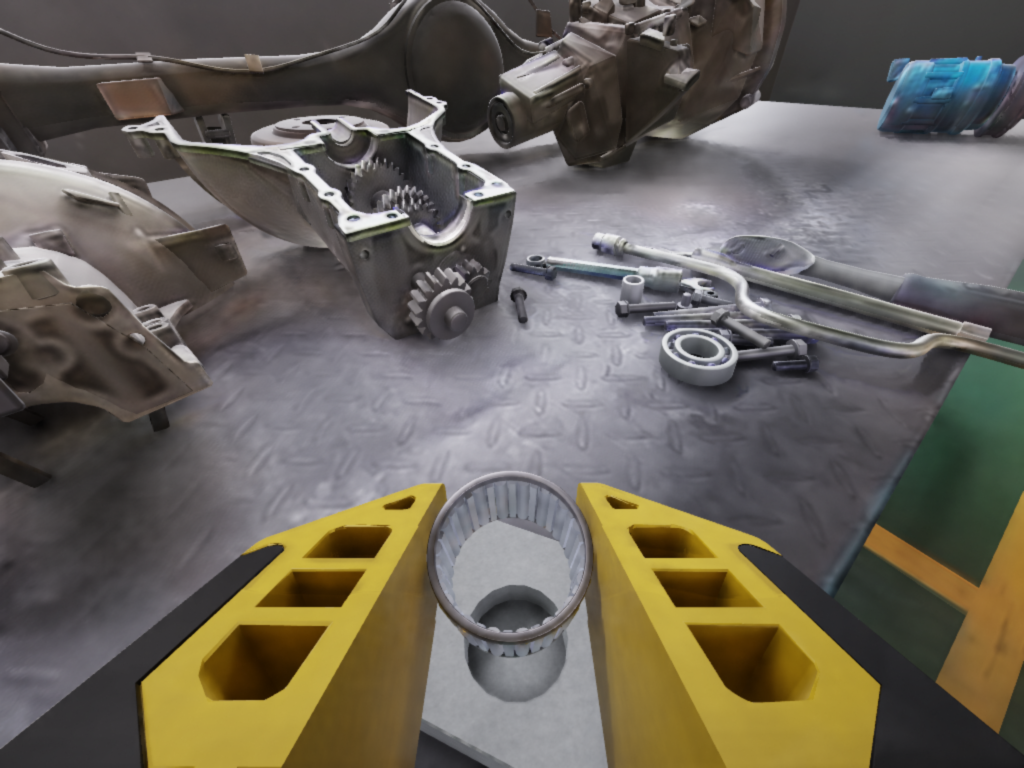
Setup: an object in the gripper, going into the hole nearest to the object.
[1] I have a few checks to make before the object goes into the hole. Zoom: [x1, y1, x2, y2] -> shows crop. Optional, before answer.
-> [370, 338, 800, 768]
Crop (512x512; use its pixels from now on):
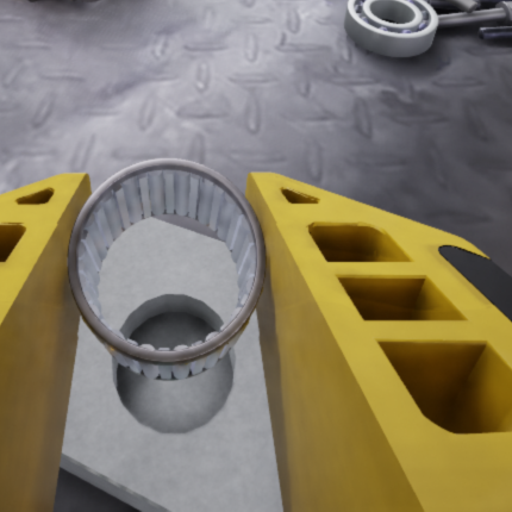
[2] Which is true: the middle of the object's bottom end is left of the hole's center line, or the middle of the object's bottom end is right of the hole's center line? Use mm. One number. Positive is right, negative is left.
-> 0
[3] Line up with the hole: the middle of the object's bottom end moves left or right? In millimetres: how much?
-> 0 mm
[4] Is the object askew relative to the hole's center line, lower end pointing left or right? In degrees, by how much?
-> 0°
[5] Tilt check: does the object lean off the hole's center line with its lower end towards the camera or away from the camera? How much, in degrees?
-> Away, 10°
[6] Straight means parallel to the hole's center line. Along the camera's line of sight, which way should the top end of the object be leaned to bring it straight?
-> Away from the camera
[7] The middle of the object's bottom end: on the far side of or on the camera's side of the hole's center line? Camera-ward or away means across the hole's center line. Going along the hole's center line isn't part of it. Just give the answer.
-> Camera's side
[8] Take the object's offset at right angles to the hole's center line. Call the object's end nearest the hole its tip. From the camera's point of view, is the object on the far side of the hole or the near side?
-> The near side
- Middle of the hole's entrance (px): [173, 357]
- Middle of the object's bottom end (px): [168, 285]
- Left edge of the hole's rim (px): [111, 362]
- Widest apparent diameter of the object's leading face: 173 px
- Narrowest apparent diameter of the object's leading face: 160 px
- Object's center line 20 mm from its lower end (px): [166, 251]
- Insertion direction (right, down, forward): [0.03, 0.76, 0.65]
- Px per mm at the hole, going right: 3.4
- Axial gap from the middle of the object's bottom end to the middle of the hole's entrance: 63 mm
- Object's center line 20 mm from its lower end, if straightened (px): [164, 231]
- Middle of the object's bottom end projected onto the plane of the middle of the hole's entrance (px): [175, 386]
